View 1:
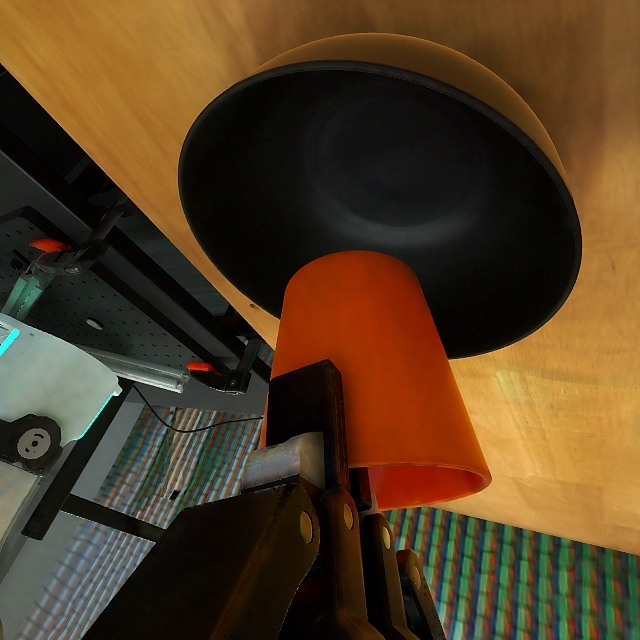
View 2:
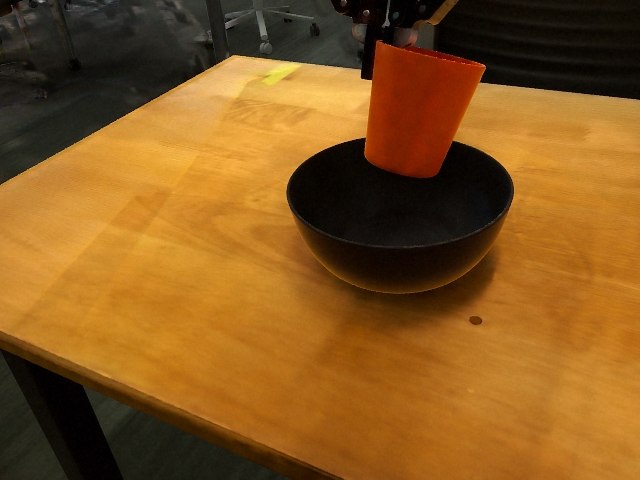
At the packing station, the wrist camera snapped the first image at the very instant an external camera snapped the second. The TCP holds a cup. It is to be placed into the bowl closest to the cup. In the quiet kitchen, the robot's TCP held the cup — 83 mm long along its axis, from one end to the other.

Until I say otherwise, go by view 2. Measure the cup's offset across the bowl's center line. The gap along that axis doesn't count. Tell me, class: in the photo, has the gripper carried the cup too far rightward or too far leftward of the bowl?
It has carried it too far rightward.
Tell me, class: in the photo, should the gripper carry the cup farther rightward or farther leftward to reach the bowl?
It should carry it farther leftward.
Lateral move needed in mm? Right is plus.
-2 mm
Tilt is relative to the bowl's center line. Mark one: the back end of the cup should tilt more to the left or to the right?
left
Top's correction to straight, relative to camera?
14° toward the camera.
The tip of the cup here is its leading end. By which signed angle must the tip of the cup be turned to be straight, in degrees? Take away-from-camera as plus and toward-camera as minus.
+14°
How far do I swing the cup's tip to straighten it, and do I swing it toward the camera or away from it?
14°, away from the camera
